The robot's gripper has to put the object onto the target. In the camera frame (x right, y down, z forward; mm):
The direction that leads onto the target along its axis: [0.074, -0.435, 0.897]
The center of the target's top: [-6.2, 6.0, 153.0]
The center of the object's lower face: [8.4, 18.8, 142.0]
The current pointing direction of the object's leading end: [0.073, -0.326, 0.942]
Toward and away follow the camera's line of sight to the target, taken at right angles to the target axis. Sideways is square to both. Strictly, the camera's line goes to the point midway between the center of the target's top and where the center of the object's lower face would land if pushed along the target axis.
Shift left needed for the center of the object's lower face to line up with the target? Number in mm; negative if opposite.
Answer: 16

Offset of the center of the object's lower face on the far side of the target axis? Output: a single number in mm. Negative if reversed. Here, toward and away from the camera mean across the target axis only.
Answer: 5

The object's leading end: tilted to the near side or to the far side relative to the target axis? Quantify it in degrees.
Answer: 6.7° to the far side

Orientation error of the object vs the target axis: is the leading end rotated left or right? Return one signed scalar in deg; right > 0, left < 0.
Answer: 0.7
